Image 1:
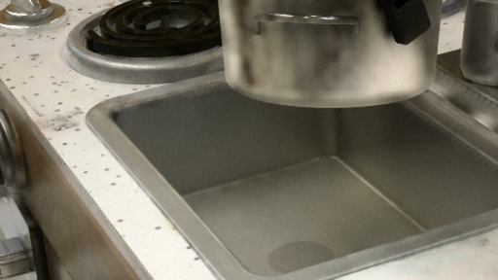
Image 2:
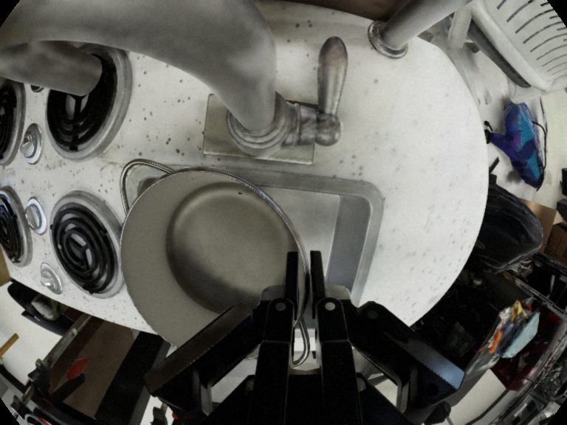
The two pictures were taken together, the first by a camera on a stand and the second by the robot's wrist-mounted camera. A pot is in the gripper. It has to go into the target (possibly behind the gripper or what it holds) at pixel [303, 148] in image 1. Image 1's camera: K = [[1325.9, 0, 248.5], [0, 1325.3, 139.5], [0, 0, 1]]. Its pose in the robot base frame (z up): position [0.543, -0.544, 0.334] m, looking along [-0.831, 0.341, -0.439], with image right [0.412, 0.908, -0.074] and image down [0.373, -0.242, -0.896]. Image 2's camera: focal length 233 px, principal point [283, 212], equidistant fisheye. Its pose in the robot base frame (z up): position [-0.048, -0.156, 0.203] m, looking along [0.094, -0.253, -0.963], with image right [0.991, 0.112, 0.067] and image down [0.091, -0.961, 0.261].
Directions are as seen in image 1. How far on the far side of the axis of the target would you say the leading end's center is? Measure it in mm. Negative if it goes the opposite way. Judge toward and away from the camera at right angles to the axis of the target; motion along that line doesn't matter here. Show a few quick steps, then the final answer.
Image 1: leading end at [329, 90], target at [303, 148]
Image 2: leading end at [229, 252], target at [247, 266]
Let g be the gap along the axis, d the offset away from image 1's camera, and s the offset to the right in image 1
s ≈ 16.2 mm
In image 1 it looks 31.9 mm out along the axis: 0.89 g + 0.45 d - 0.01 s = 31.9
In image 2 it looks -17.0 mm across the axis (right is positive): -0.93 d + 0.35 s = -17.0
Solving: g = 23.7 mm, d = 24.4 mm
Answer: +24.4
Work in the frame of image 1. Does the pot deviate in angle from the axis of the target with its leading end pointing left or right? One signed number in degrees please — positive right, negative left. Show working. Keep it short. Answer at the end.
Leading end at [329, 90]
30 mm back along its center line: [329, 37]
If it were straight, that would be at [326, 40]
The difference has a component of 3.1 px right
At about 1.8 px/mm, that's 3.1 / 1.8 = 1.7 mm
Its back end leans asin(1.7 / 30) = 3° that way, so its leading end points left
Answer: -3
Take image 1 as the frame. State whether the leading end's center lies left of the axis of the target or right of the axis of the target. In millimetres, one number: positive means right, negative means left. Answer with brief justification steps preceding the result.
Leading end at [329, 90], target at [303, 148]
Gap along the axis ≈ 23.6 mm
Pushed straight in, it lands at [331, 127]
Its miss has a component of 28.7 px right
Scale that way ≈ 1.77 px/mm
Offset = 28.7 / 1.77 = 16.2 mm
Answer: +16.2
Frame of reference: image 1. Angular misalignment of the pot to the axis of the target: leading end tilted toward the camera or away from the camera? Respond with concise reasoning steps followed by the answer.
If it were straight, the pot would be seen about 66° from end-on
It's seen about 78° from end-on
Its back end leans 78 - 66 = 12° away from the camera, so its leading end points toward the camera
Answer: toward
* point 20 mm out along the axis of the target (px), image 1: [301, 115]
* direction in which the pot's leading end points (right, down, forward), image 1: [0.01, 0.97, 0.24]
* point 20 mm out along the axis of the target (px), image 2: [245, 277]
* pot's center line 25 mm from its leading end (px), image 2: [218, 261]
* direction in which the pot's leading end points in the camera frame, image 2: [0.08, -0.10, 0.99]
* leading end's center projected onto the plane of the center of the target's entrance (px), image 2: [232, 241]
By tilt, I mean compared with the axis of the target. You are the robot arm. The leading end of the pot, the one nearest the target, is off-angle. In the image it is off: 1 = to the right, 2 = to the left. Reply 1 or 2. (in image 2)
1
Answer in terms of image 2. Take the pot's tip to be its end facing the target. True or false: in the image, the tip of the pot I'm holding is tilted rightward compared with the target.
True
